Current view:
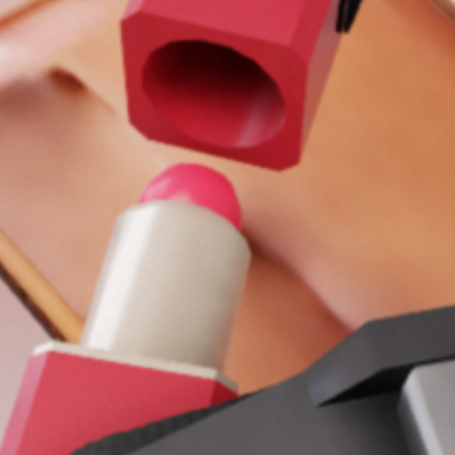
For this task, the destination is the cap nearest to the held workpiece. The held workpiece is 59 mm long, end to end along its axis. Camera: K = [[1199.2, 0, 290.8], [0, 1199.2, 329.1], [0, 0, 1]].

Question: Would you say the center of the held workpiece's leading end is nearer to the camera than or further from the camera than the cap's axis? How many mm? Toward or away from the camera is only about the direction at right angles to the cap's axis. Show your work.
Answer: Leading end at (199, 177), cap at (213, 96)
Gap along the axis ≈ 4.3 mm
Pushed straight in, it lands at (210, 149)
Its miss has a component of 50.5 px further from the camera
Scale that way ≈ 5.52 px/mm
Offset = 50.5 / 5.52 = 9.1 mm
Final answer: 9.1 mm further
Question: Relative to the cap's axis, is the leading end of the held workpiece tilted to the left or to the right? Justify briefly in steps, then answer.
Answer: Leading end at (199, 177)
30 mm back along its center line: (139, 406)
If it were straight, that would be at (113, 398)
The difference has a component of 26.8 px to the right
At about 9.78 px/mm, that's 26.8 / 9.78 = 2.7 mm
Its tail end leans asin(2.7 / 30) = 5° that way, so its leading end points to the left
Final answer: left
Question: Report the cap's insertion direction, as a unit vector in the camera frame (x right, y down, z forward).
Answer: [0.26, -0.82, 0.51]
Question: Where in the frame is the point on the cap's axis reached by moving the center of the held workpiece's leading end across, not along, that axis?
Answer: (201, 124)
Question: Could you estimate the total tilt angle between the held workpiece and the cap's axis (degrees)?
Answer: 5
